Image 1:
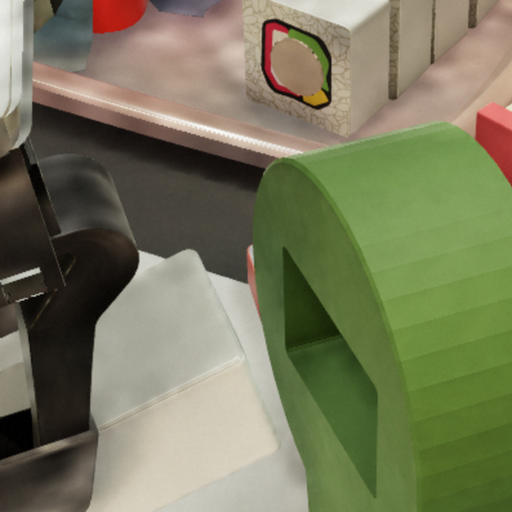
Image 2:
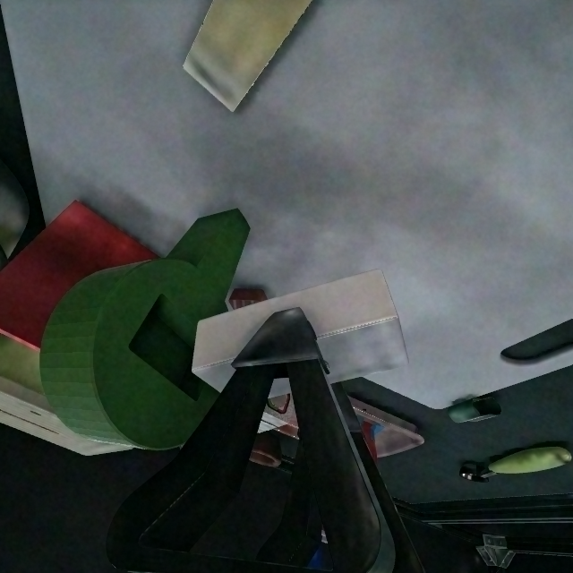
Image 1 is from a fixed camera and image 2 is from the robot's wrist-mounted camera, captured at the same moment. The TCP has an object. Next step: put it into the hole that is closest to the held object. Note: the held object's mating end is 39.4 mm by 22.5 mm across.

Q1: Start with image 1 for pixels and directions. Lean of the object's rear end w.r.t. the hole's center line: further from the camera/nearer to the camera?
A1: Further
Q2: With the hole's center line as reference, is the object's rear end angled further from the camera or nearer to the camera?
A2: Further
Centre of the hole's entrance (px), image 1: (328, 369)
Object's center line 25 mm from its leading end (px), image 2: (271, 351)
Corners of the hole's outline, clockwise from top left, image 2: (161, 291), (218, 350), (196, 402), (127, 347)
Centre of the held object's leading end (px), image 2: (216, 365)
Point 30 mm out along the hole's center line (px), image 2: (237, 347)
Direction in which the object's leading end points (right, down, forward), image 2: [-0.93, 0.28, 0.22]
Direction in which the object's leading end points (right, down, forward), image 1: [0.90, -0.43, 0.09]
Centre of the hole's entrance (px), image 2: (179, 349)
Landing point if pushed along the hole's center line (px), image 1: (303, 326)
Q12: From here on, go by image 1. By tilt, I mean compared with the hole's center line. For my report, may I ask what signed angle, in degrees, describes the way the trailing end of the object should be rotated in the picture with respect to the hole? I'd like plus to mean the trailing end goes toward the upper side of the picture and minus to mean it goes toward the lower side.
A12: +10°
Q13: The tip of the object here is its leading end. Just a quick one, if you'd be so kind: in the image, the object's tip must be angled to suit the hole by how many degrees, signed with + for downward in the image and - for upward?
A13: +10°
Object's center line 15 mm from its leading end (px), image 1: (165, 379)
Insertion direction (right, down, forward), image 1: [0.91, -0.24, 0.34]
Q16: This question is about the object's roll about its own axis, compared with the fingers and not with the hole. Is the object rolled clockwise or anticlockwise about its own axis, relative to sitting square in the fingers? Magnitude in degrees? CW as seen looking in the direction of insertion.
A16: 6 deg anticlockwise
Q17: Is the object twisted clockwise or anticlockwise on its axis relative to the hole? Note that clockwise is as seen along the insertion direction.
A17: Anticlockwise
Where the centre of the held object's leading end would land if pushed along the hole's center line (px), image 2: (194, 365)
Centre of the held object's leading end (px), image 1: (240, 343)
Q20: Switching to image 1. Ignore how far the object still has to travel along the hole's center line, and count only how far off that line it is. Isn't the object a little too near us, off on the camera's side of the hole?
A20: No
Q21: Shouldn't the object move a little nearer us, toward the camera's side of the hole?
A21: Yes
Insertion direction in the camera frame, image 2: [-0.88, 0.11, 0.47]
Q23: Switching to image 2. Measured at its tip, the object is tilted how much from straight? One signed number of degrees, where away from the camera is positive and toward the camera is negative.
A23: -13°
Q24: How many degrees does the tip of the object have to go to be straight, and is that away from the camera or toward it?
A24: 13°, away from the camera
